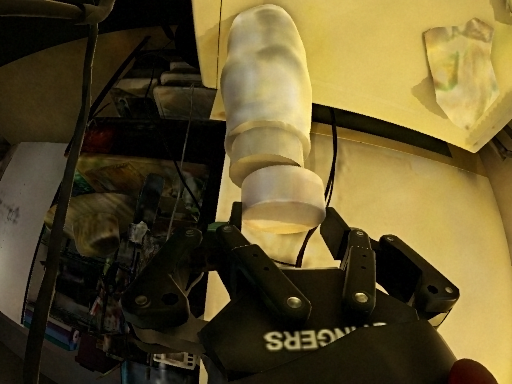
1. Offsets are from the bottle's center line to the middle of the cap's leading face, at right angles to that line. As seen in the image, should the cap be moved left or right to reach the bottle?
Left

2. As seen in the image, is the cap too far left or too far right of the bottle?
Too far right

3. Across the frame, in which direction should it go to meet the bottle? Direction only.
left

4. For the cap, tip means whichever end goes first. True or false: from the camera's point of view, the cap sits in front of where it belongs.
False

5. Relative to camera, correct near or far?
Near

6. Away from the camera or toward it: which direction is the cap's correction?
Toward the camera.
